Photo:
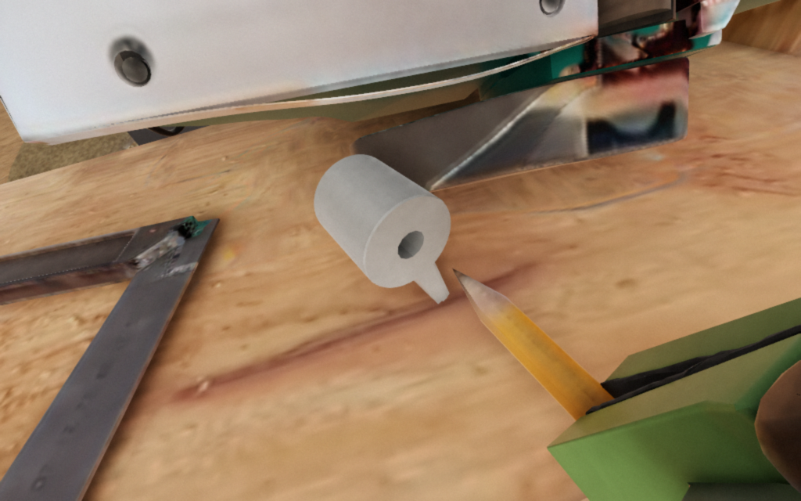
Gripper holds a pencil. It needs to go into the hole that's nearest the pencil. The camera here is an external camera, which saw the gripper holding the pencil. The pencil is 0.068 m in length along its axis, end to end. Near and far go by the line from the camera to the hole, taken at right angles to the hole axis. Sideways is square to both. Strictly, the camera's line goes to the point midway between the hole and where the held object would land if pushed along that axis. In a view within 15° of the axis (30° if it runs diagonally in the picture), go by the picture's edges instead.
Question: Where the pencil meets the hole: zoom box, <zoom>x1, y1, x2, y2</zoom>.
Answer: <zoom>360, 150, 610, 400</zoom>
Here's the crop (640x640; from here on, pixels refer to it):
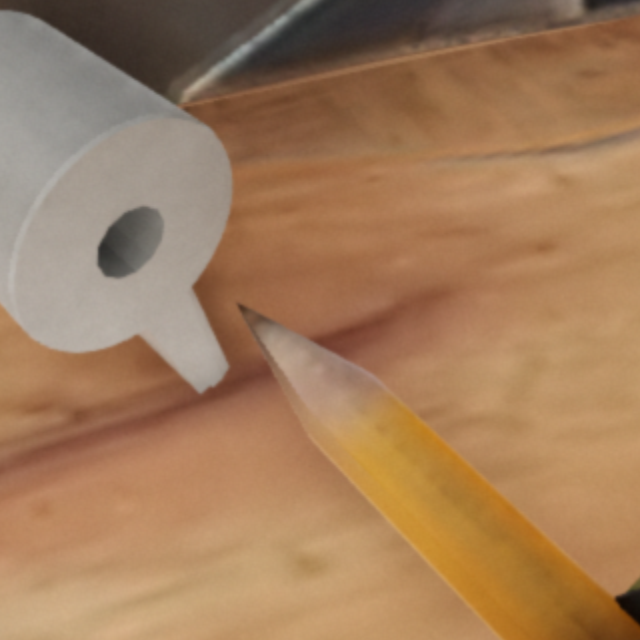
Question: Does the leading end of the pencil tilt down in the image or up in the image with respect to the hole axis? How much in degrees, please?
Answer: 5 deg up
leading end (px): [236, 302]
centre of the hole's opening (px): [131, 243]
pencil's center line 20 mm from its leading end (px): [401, 466]
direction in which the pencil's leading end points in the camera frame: [-0.53, -0.59, 0.61]
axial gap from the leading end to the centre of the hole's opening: 14.3 mm
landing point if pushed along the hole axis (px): [142, 225]
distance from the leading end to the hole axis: 2.2 mm
